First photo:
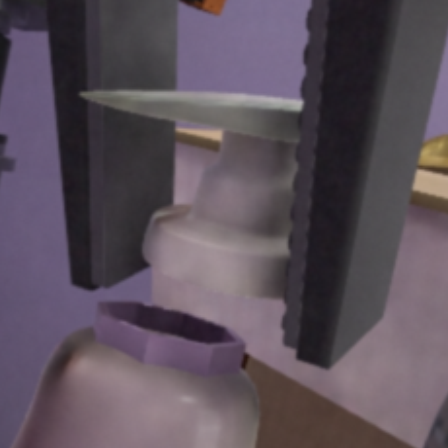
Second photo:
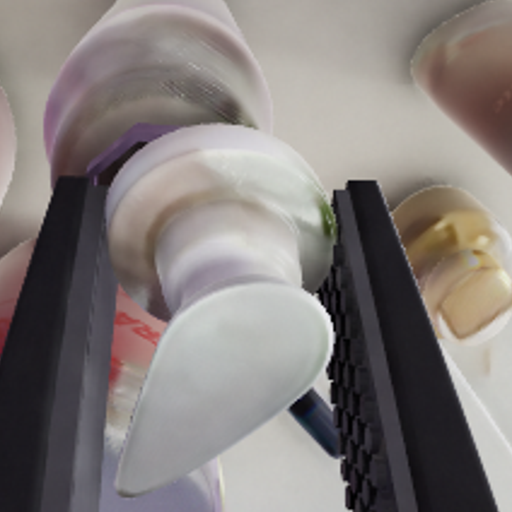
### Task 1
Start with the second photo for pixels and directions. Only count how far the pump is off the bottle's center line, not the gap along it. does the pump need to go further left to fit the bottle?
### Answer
yes
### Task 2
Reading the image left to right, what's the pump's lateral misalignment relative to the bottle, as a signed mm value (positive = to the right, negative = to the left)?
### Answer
+7.6 mm
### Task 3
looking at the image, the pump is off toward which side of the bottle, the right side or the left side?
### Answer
the right side
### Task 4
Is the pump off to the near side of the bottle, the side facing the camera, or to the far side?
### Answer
near
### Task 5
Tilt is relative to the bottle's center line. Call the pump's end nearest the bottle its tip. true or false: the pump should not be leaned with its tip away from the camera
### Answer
false
